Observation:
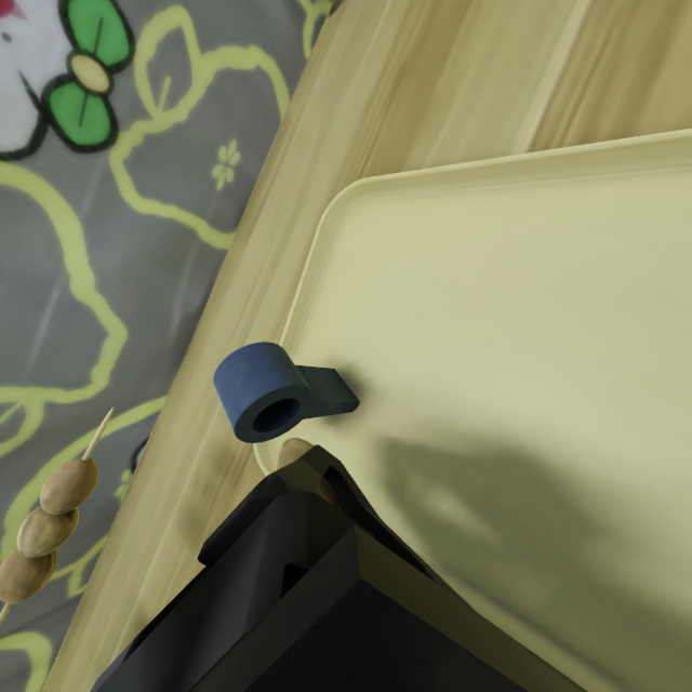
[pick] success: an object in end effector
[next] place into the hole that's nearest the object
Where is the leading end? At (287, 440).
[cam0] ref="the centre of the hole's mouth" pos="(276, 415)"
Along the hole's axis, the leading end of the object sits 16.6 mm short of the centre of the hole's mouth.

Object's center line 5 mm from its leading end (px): (292, 449)

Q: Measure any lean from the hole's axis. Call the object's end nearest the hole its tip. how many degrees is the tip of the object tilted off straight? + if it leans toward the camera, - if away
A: +4°

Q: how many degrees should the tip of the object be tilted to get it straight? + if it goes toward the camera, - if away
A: -4°

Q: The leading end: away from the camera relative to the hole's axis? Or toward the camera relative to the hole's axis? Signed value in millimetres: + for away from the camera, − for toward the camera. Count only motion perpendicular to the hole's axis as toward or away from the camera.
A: -4.5

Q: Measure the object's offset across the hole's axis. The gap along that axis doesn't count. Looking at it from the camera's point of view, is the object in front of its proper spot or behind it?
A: front
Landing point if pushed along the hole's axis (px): (272, 412)
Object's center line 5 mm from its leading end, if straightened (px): (292, 449)
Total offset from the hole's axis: 4.6 mm
